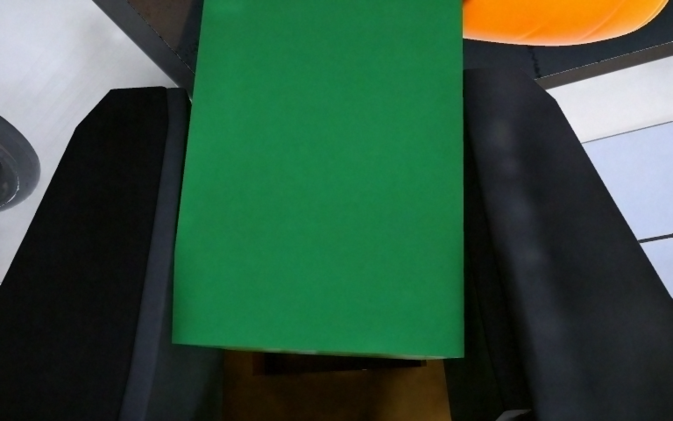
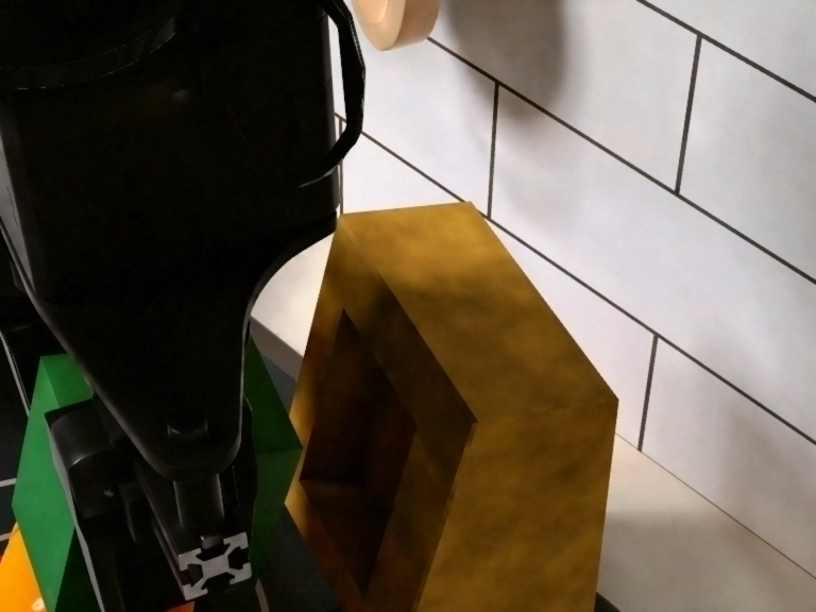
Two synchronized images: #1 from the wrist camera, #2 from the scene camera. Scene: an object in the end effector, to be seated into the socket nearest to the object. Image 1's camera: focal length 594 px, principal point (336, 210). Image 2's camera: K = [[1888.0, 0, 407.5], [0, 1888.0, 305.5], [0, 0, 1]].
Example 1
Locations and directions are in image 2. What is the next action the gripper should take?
Roll the object 6° counterclockwise, as seen from its back end. Then slide it straight in.
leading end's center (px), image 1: (337, 228)
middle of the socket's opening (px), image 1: (333, 251)
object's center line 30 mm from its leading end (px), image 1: (327, 165)
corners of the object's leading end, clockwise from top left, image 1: (263, 111), (424, 116), (421, 360), (243, 351)
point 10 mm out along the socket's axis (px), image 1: (329, 240)
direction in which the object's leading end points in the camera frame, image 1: [0.04, 0.25, 0.97]
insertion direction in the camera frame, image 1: [0.05, 0.25, 0.97]
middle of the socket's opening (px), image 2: (353, 454)
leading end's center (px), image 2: (252, 463)
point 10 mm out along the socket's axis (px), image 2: (302, 463)
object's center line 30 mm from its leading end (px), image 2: (84, 487)
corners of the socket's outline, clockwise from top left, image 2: (343, 307), (417, 424), (364, 599), (298, 481)
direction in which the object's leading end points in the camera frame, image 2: [0.89, -0.09, 0.45]
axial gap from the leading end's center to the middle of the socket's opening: 19 mm
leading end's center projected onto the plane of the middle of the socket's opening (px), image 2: (349, 447)
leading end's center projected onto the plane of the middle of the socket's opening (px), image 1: (343, 251)
